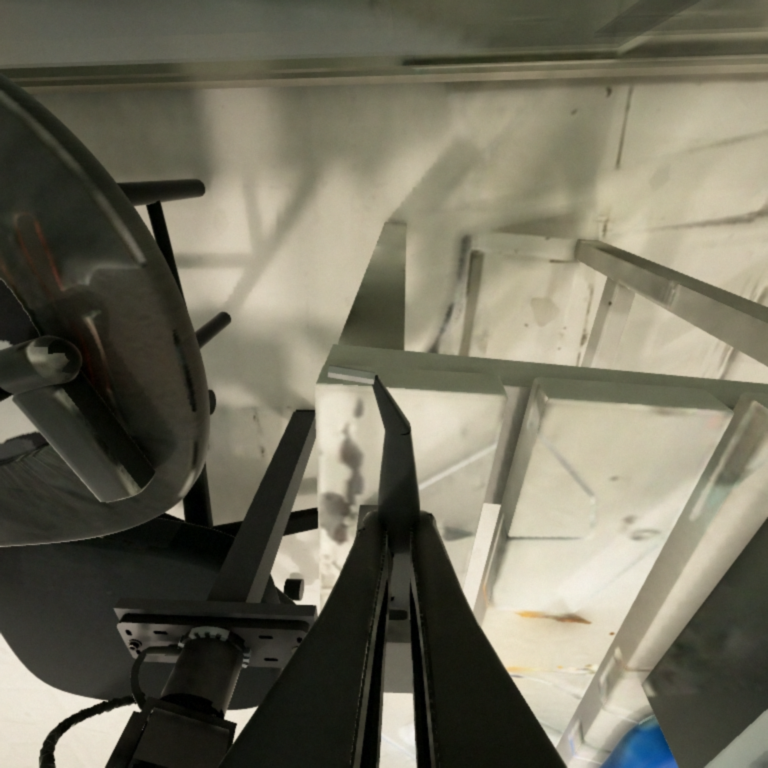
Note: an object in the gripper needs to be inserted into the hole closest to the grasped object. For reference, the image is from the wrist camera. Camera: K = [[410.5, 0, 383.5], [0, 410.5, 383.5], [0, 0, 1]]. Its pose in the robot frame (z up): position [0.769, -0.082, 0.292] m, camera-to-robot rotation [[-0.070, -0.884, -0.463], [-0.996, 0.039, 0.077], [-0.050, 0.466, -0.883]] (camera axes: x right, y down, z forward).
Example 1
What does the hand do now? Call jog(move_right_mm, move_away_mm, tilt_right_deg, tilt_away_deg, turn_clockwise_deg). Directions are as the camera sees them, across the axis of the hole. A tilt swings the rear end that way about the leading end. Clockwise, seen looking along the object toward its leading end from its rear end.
jog(-2.4, -1.8, 1, 17, 0)

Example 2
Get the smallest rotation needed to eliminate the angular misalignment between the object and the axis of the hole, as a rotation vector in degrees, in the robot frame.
[1, 17, 0]

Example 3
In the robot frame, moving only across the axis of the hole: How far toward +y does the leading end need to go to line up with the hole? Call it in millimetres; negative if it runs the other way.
2

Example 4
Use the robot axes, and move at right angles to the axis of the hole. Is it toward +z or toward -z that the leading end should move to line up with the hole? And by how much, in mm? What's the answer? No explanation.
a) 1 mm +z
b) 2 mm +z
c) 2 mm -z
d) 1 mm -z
b
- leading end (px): [399, 604]
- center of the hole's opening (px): [392, 614]
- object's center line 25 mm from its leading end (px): [399, 573]
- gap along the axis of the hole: 3 mm
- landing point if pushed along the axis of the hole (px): [400, 609]
